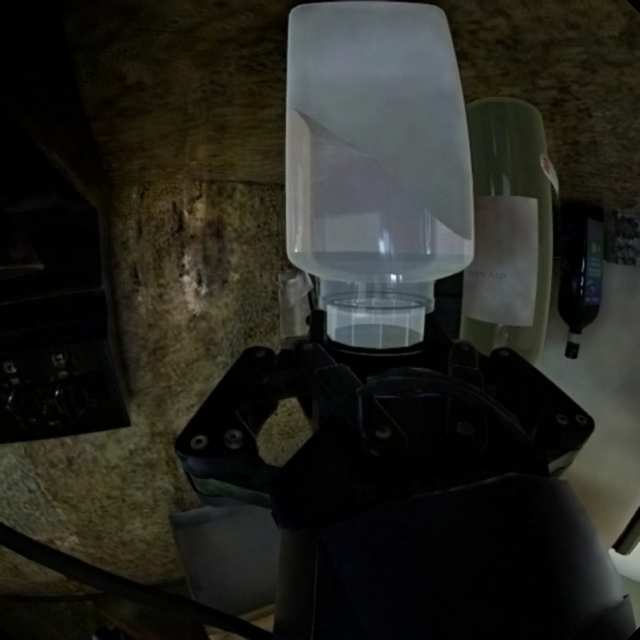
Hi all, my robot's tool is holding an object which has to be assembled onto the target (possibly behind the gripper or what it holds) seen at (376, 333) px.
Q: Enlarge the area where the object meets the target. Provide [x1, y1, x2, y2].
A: [310, 260, 470, 420]
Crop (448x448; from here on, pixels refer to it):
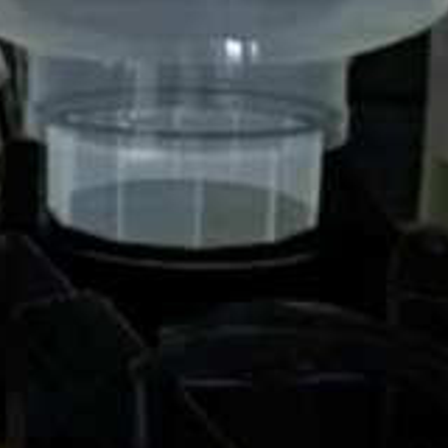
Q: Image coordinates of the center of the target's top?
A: [184, 207]
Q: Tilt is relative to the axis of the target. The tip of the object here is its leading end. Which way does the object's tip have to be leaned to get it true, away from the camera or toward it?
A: Toward
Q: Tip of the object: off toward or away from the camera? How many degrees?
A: Away, 5°
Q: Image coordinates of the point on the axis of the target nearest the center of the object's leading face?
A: [184, 230]
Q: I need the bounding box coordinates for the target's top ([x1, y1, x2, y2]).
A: [50, 176, 319, 248]
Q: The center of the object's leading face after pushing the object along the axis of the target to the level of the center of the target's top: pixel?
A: [189, 206]
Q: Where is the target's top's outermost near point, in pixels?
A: [183, 248]
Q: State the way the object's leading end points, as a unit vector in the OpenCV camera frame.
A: [0.00, -0.99, -0.14]
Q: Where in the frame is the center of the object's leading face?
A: [188, 230]
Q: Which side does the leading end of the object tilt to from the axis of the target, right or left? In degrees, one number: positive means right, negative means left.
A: 0
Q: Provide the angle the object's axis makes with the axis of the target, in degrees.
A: 5
